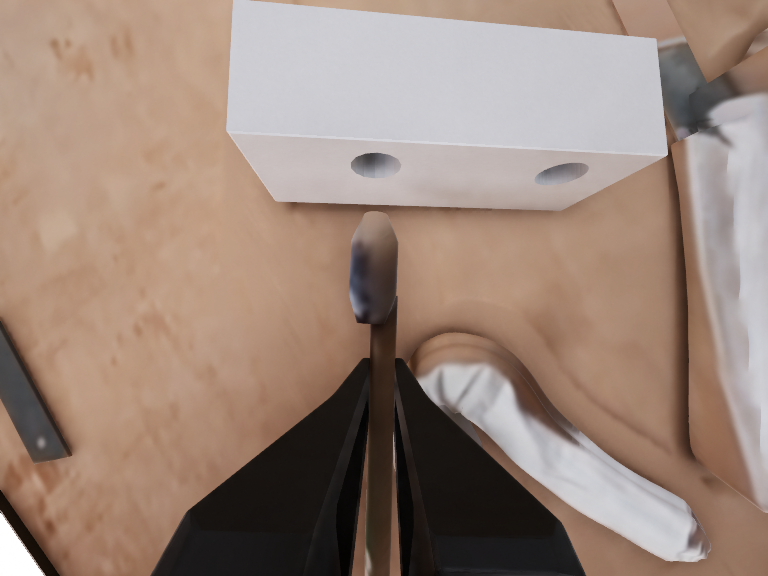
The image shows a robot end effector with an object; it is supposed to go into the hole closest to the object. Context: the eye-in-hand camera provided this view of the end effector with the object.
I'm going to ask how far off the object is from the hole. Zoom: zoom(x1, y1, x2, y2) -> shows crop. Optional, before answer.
zoom(210, 70, 550, 410)
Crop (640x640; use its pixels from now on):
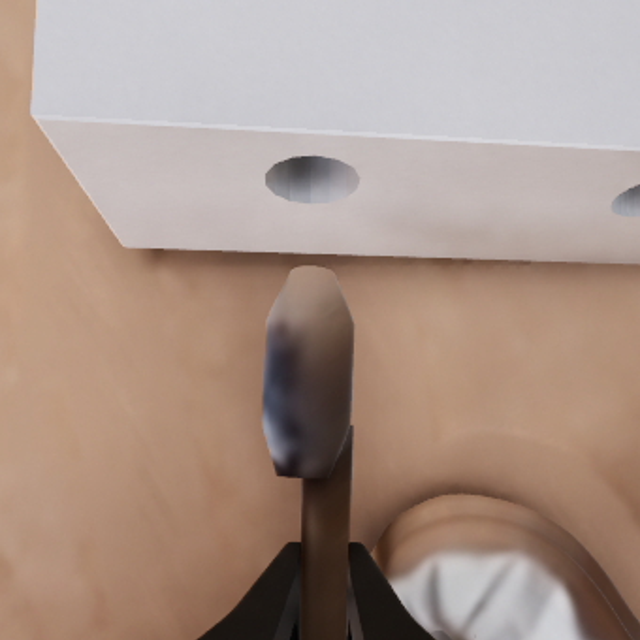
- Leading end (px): (312, 272)
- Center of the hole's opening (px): (312, 181)
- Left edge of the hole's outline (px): (264, 181)
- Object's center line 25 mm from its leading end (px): (308, 395)
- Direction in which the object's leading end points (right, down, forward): [0.03, -1.00, 0.07]
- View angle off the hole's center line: 62 degrees
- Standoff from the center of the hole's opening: 0.017 m
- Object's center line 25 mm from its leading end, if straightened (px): (312, 395)
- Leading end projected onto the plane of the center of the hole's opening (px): (312, 190)
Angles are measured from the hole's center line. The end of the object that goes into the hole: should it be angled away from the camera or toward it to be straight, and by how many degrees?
Away from the camera, 2°
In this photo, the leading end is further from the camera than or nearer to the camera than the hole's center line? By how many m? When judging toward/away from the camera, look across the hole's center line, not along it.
0.004 m further
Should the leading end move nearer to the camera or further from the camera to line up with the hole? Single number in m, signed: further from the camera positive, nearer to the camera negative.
-0.004
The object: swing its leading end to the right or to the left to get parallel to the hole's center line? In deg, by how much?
2 degrees left
